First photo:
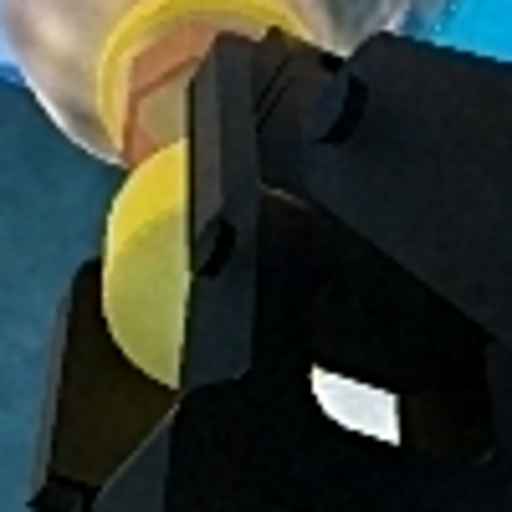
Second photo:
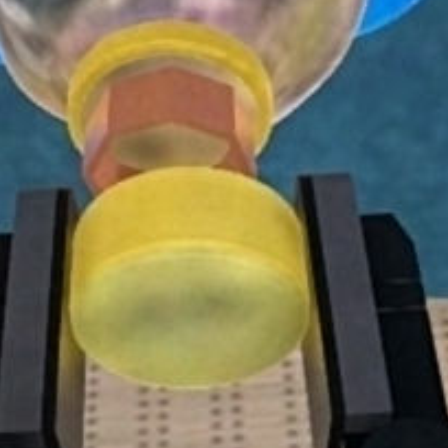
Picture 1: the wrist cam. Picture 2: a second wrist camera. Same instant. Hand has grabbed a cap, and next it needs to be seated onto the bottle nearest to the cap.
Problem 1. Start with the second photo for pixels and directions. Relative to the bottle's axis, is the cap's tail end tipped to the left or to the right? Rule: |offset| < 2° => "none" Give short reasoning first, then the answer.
Leading end at (188, 240)
10 mm back along its center line: (189, 303)
If it were straight, that would be at (189, 303)
The difference has a component of 0.3 px to the right
At about 8.17 px/mm, that's 0.3 / 8.17 = 0.0 mm
Its tail end leans asin(0.0 / 10) = 0° that way
=> none
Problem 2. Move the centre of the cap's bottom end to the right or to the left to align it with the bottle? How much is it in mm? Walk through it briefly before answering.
Leading end at (188, 240), bottle at (169, 177)
Gap along the axis ≈ 14.6 mm
Pushed straight on, it lands at (187, 158)
Its miss has a component of 18.1 px to the right
Scale that way ≈ 7.29 px/mm
Offset = 18.1 / 7.29 = 2.5 mm
=> left, 2.5 mm
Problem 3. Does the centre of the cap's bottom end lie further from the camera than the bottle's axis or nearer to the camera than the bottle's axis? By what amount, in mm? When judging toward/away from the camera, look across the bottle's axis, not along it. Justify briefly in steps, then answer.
The second photo: leading end at (188, 240), bottle at (169, 177)
The first photo: leading end at (234, 232), bottle at (213, 139)
Let g be the gap along the axis, d the offset away from the second photo's camera, and s the offset to the right in the second photo
s ≈ 2.5 mm
In the second photo it looks 8.1 mm out along the axis: 0.73 g + 0.69 d - 0.01 s = 8.1
In the first photo it looks 11.0 mm out along the axis: 0.51 g - 0.47 d + 0.72 s = 11.0
Solving: g = 14.6 mm, d = -3.7 mm
=> nearer, 3.7 mm
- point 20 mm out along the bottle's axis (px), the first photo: (219, 232)
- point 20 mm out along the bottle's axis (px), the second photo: (169, 291)
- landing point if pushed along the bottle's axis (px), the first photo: (228, 166)
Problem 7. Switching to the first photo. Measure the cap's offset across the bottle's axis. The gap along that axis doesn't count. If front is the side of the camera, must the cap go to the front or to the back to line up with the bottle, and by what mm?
To the front, 4.1 mm.
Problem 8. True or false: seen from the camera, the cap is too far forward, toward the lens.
False
